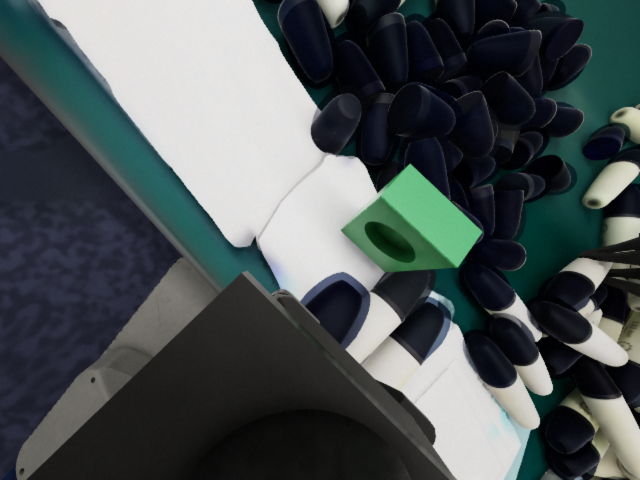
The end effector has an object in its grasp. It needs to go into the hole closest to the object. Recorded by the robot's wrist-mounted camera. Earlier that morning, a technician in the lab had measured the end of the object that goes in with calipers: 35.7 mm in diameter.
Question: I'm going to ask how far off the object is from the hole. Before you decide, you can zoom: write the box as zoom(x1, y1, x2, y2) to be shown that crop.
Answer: zoom(280, 160, 470, 350)
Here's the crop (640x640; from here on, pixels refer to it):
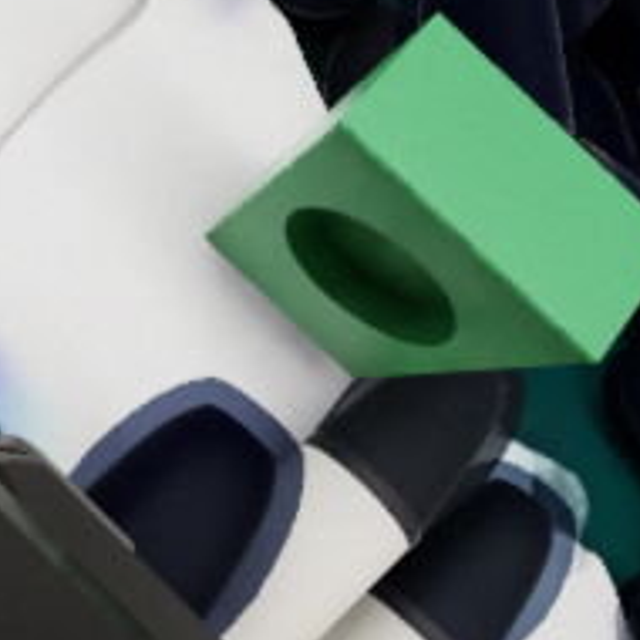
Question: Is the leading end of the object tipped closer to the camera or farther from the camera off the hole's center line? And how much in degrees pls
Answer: farther, 1 deg
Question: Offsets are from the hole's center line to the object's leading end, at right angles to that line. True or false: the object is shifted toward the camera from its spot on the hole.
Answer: False
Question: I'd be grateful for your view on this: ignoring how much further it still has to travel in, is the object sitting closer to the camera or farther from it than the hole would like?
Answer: farther
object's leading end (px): [257, 414]
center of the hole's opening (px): [364, 278]
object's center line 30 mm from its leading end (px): [161, 530]
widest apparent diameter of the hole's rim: 205 px
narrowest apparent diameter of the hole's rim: 84 px
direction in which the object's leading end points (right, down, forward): [0.67, -0.70, 0.26]
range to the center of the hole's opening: 16.0 cm
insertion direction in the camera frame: [0.66, -0.71, 0.24]
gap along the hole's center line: 34.8 mm
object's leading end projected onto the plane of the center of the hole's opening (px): [358, 292]
